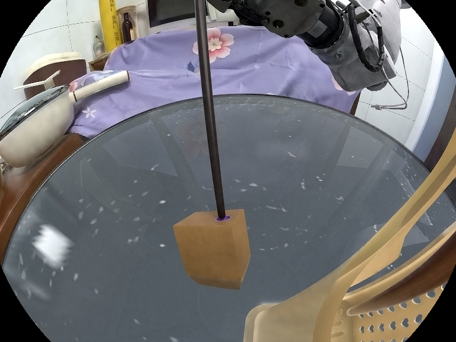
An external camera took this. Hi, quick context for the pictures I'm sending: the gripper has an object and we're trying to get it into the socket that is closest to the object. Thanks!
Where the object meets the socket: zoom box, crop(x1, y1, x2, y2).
crop(190, 150, 290, 250)
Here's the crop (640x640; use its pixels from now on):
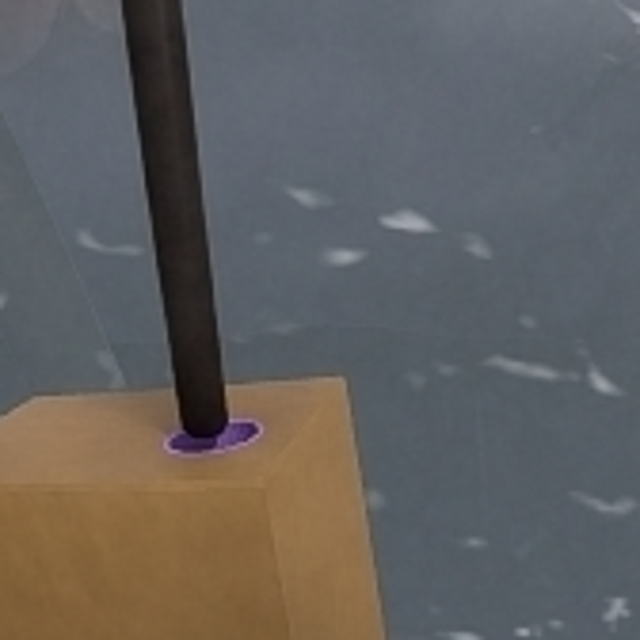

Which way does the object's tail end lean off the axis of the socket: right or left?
right
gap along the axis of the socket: 0 mm
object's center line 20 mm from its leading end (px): [171, 167]
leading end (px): [206, 434]

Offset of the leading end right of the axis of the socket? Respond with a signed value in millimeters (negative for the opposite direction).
-1
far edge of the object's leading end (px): [205, 427]
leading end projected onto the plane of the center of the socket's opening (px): [206, 435]
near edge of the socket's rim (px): [216, 450]

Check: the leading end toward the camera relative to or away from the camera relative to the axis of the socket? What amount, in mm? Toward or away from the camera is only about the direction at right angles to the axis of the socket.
1 mm away

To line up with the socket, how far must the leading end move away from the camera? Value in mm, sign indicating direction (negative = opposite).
-1
